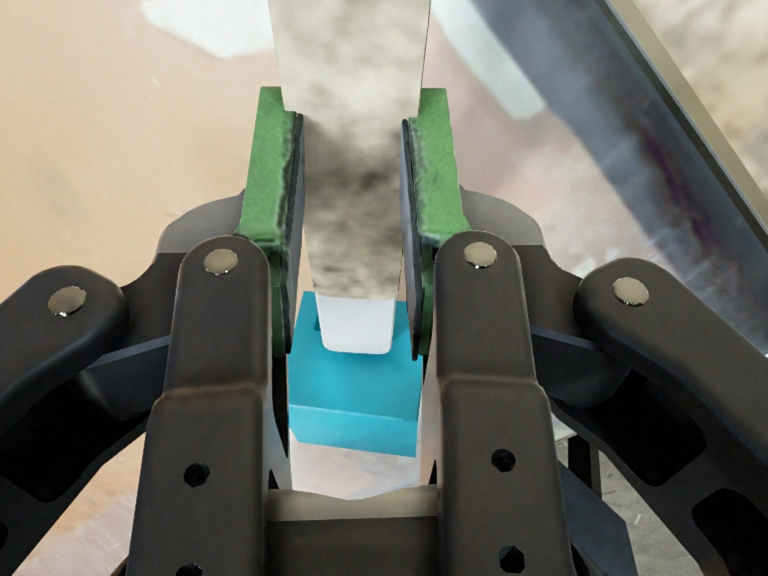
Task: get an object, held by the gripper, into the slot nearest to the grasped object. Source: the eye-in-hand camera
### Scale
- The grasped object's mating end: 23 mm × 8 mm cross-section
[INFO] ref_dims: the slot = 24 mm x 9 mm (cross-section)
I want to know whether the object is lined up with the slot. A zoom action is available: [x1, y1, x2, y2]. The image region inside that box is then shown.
[240, 180, 500, 440]
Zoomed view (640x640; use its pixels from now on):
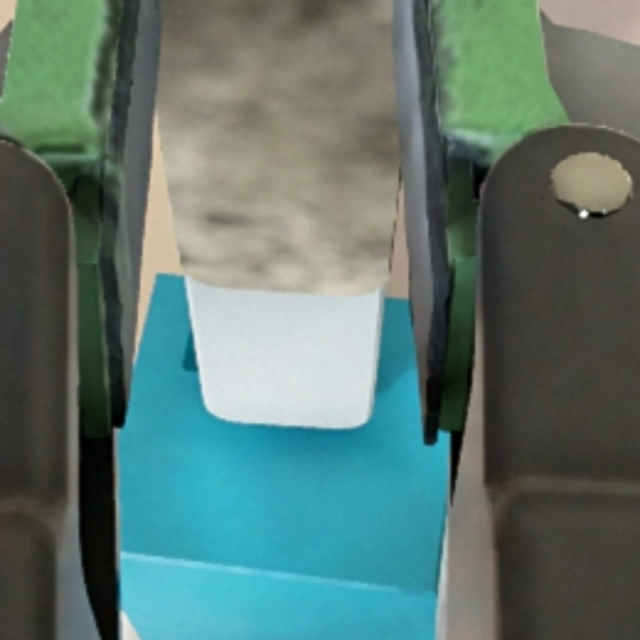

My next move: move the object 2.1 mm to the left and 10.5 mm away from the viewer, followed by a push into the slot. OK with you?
No. Tilt the object's tail end 3 degrees to the left, pivoting on its leading end. Roll it 5 degrees clockwise, as seen from its tail end. Then make that move, and push it straight in.

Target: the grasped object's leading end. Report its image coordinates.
(290, 400)

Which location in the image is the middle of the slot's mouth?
(266, 352)

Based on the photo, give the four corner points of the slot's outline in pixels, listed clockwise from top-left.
(193, 316), (351, 333), (342, 388), (181, 370)

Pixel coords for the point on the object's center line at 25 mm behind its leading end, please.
(288, 320)

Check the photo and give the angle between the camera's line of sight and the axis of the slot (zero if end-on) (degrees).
27

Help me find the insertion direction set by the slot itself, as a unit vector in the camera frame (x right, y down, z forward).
[0.03, 0.50, 0.86]

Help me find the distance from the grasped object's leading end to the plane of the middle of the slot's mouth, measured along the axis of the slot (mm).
4.3

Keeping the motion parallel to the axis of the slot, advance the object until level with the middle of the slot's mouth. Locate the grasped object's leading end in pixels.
(292, 413)
